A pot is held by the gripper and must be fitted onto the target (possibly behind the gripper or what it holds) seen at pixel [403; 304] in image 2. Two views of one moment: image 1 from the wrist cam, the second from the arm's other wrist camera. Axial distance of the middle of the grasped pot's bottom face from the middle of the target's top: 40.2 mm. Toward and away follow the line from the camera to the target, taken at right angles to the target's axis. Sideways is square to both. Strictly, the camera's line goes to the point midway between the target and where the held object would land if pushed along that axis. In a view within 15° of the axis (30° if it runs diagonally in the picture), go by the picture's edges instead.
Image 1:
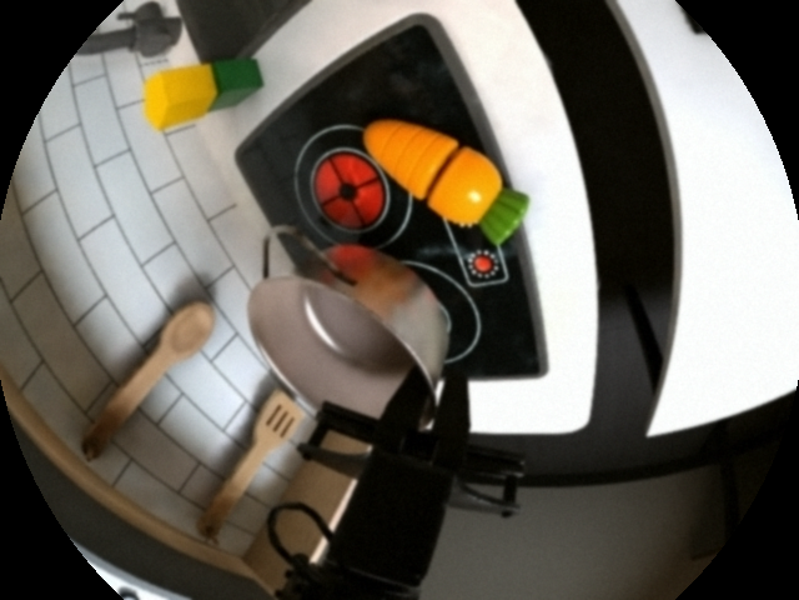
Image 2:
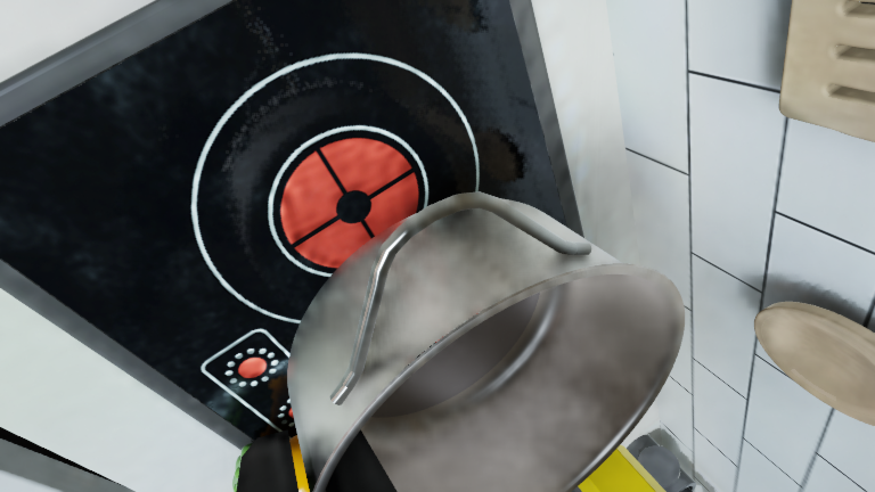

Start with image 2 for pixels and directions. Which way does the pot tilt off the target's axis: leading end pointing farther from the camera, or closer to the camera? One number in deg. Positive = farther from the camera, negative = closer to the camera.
-4
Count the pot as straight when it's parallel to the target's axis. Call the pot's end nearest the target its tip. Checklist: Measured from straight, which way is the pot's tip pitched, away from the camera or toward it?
The tip is pitched 4° toward the camera.
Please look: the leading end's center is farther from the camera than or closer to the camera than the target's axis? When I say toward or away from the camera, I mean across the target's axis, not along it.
Closer
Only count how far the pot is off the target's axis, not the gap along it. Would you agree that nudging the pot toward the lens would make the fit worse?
Yes
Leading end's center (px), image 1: (371, 317)
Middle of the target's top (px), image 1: (388, 259)
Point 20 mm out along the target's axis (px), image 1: (376, 274)
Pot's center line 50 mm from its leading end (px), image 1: (330, 370)
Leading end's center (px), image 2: (437, 325)
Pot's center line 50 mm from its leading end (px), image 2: (517, 438)
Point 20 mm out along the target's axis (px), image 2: (422, 331)
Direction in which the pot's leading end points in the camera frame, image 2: [-0.46, -0.52, 0.72]
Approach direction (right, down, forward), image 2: [-0.44, -0.48, 0.76]
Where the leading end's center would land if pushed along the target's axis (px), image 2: (395, 268)
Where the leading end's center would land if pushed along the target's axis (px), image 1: (393, 283)
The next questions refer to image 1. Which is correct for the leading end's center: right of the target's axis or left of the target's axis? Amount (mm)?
Right, 13.7 mm
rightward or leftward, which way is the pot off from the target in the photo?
rightward
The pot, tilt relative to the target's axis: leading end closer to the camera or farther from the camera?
Farther
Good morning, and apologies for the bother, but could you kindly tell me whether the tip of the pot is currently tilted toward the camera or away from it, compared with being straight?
Away
